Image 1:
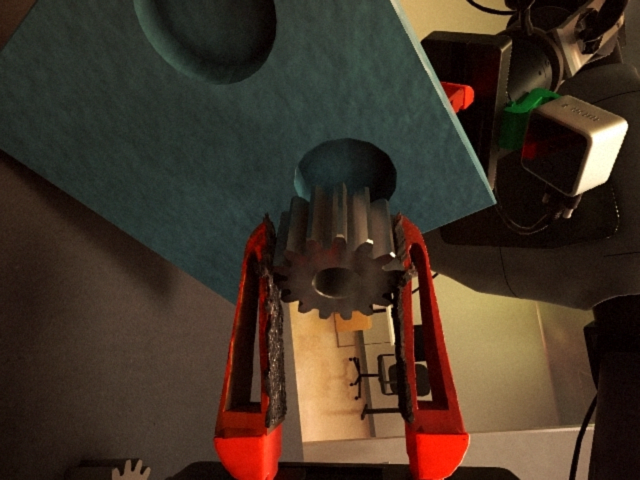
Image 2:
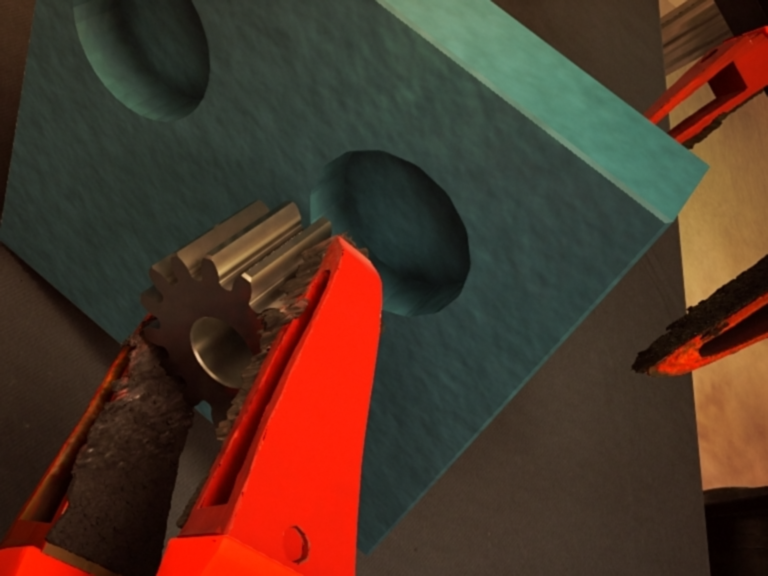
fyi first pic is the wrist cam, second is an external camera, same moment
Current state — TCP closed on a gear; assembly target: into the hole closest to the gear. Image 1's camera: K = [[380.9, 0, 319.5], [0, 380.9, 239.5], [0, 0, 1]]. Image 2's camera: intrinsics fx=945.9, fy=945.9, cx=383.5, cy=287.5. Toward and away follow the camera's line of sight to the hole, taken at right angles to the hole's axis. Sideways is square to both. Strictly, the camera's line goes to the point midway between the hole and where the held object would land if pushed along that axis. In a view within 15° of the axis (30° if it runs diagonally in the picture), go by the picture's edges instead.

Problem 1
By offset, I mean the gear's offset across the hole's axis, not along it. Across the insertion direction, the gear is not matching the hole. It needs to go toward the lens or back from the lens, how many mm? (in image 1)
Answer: Back from the lens, 2.7 mm.

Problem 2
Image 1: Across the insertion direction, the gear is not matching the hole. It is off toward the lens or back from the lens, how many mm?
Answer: Toward the lens, 2.7 mm.

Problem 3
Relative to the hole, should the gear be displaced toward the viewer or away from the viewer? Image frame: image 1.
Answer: Away from the viewer

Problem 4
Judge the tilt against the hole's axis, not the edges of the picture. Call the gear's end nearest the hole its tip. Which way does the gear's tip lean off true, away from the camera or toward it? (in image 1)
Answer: Away

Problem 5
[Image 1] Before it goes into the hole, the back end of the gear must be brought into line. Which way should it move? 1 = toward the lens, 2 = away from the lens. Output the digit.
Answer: 2

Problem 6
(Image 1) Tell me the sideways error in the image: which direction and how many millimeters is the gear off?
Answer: Left, 2.6 mm
